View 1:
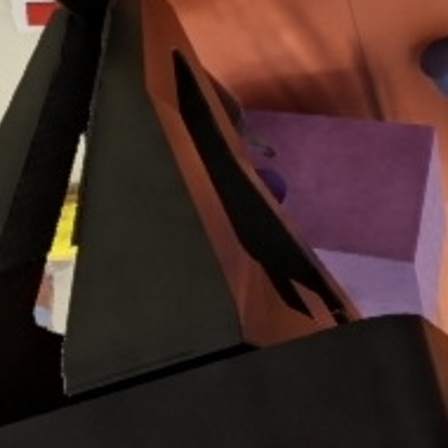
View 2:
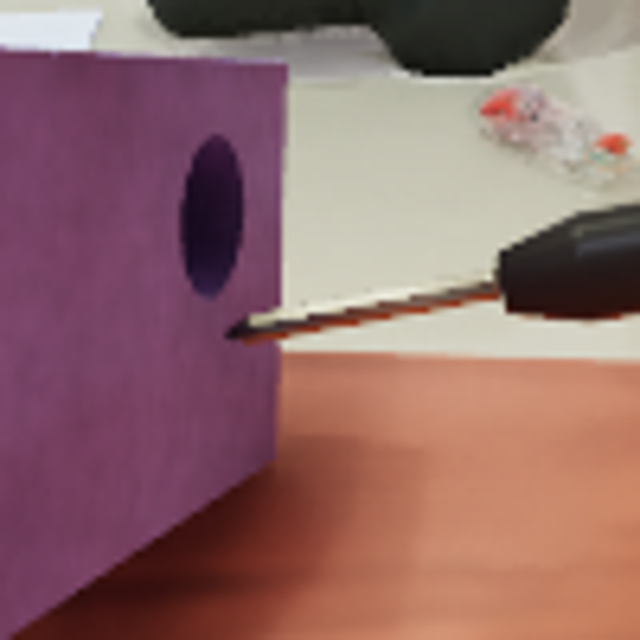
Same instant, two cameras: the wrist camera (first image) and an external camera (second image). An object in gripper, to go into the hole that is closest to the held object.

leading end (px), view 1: (274, 157)
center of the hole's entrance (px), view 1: (259, 191)
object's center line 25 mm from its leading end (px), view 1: (230, 119)
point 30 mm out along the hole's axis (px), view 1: (229, 123)
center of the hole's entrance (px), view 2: (214, 216)
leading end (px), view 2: (219, 335)
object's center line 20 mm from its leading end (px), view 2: (471, 289)
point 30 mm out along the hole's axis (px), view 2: (587, 235)
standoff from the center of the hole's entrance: 1 mm
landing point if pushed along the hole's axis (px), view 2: (202, 334)
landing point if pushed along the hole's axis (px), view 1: (275, 159)
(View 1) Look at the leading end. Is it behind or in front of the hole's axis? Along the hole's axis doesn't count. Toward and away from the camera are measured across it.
behind
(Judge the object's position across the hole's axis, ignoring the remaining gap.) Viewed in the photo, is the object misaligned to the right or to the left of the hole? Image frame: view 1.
Right
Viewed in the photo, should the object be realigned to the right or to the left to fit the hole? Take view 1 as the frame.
Left
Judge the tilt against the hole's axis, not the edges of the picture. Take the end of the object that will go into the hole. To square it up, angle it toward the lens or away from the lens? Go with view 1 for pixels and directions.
Toward the lens
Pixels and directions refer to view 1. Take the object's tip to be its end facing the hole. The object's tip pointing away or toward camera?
away
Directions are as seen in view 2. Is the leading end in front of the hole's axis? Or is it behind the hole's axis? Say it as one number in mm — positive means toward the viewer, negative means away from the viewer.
0
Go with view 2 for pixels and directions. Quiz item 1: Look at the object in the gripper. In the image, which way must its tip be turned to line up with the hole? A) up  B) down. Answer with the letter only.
A
